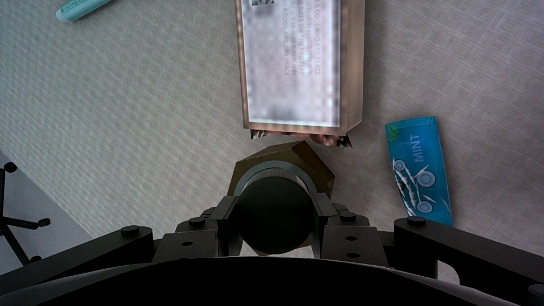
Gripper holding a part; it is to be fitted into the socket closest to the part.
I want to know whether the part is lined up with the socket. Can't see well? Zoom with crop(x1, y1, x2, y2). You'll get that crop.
crop(200, 120, 380, 300)
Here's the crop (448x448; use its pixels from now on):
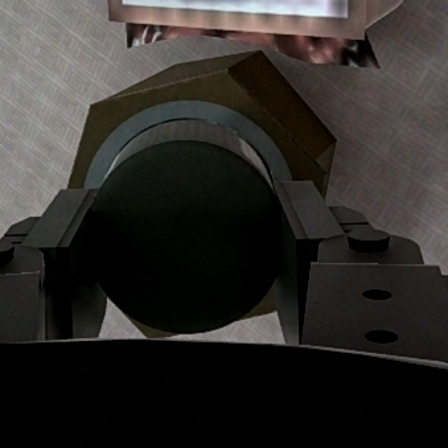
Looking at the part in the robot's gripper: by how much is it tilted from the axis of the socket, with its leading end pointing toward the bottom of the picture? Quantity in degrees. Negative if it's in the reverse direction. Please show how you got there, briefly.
Leading end at (187,203)
20 mm back along its center line: (185,234)
If it were straight, that would be at (183,226)
The difference has a component of 8.7 px toward the bottom of the picture
At about 6.36 px/mm, that's 8.7 / 6.36 = 1.4 mm
Its rear end leans asin(1.4 / 20) = 4° that way, so its leading end points toward the top of the picture
Answer: -4
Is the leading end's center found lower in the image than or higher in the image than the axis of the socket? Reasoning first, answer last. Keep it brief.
Leading end at (187,203), socket at (188,207)
Gap along the axis ≈ 15.2 mm
Pushed straight in, it lands at (190,190)
Its miss has a component of 17.0 px toward the top of the picture
Scale that way ≈ 5.05 px/mm
Offset = 17.0 / 5.05 = 3.4 mm
Answer: Higher
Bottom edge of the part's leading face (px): (187,286)
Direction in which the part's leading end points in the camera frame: [0.03, -0.10, 0.99]
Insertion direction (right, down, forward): [0.04, -0.03, 1.00]
